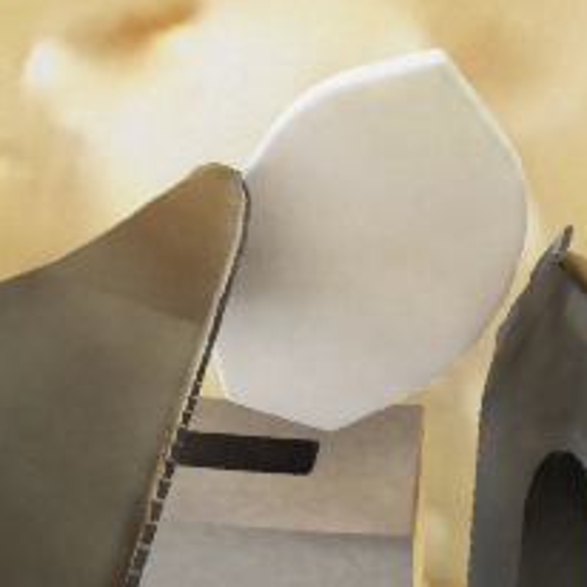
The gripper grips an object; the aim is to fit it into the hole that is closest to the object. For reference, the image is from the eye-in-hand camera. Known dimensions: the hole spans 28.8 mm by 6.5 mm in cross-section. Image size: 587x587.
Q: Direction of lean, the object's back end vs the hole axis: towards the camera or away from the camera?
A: Towards

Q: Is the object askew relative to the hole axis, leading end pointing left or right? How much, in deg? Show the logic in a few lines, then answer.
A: Leading end at (276, 409)
30 mm back along its center line: (399, 178)
If it were straight, that would be at (251, 127)
The difference has a component of 130.2 px right
At about 11.59 px/mm, that's 130.2 / 11.59 = 11.2 mm
Its back end leans asin(11.2 / 30) = 22° that way, so its leading end points left
=> Left, 22°

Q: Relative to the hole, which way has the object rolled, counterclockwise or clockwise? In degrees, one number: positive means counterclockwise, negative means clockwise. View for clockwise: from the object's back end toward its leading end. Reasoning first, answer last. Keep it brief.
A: Across its leading end, its midline runs from (221, 387) to (331, 430)
Matched to the hole, that would run from (222, 386) to (331, 431)
So it's rolled about 1° counterclockwise
=> 1

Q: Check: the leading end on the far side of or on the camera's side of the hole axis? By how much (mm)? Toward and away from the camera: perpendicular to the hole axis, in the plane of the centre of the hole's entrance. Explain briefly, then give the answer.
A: Leading end at (276, 409), hole at (186, 448)
Gap along the axis ≈ 7.1 mm
Pushed straight in, it lands at (281, 462)
Its miss has a component of 25.5 px towards the camera
Scale that way ≈ 5.48 px/mm
Offset = 25.5 / 5.48 = 4.7 mm
=> Camera's side, 4.7 mm

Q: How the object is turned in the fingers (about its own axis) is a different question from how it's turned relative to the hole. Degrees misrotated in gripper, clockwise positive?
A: +5°

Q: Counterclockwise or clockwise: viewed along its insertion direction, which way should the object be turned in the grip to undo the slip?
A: It should be turned counterclockwise in the grip.

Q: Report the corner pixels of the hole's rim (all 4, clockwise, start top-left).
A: (78, 419), (321, 438), (312, 475), (56, 451)

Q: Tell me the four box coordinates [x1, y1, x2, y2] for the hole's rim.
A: [56, 419, 321, 475]

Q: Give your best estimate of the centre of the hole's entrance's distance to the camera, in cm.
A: 9.7 cm

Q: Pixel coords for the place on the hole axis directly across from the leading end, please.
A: (178, 395)

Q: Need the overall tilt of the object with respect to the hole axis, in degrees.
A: 28°
